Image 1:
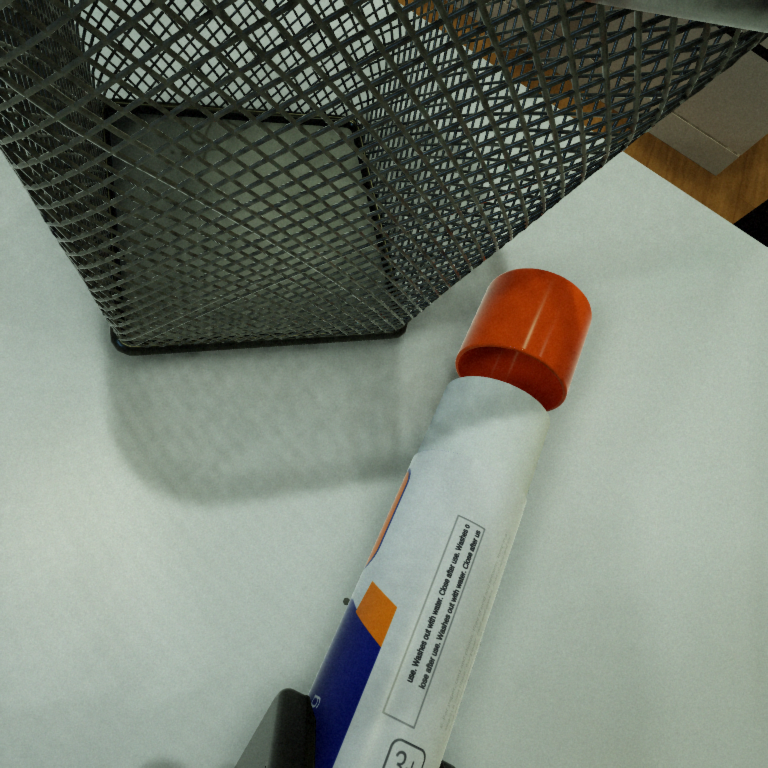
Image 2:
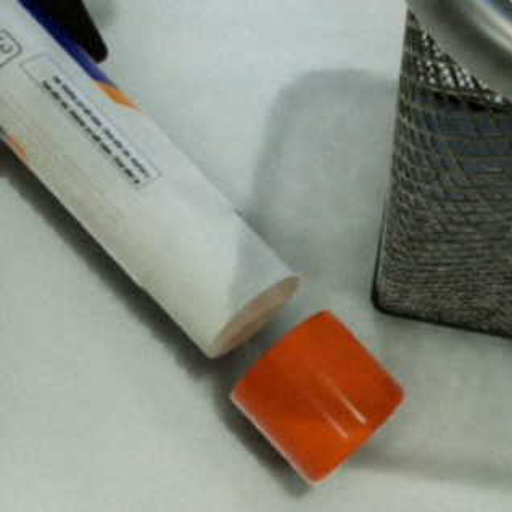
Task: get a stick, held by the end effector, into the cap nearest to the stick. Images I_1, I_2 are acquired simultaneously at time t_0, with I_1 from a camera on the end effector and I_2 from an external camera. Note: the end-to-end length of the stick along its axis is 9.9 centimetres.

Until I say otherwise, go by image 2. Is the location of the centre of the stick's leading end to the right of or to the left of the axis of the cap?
Right
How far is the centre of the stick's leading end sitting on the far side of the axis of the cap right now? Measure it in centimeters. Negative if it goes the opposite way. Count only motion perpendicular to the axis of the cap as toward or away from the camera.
-0.13
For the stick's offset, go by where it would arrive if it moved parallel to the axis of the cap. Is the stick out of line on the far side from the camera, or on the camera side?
On the camera side, 1.3 mm.
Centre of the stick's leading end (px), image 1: [495, 409]
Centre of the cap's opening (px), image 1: [508, 380]
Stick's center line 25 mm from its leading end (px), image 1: [458, 506]
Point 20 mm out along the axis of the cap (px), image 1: [480, 451]
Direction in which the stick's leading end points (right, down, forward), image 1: [0.40, -0.80, 0.45]
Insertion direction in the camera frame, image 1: [0.41, -0.80, 0.45]
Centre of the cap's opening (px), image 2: [281, 353]
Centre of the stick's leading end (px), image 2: [254, 317]
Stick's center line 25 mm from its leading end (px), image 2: [175, 233]
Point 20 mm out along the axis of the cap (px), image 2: [218, 285]
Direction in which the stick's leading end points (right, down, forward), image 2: [0.69, 0.72, -0.07]
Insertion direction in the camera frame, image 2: [0.69, 0.72, -0.07]
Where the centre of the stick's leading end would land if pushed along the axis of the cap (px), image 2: [284, 349]
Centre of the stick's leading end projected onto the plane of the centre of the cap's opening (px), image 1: [508, 376]
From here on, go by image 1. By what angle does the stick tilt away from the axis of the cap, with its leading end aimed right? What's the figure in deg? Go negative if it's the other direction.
0
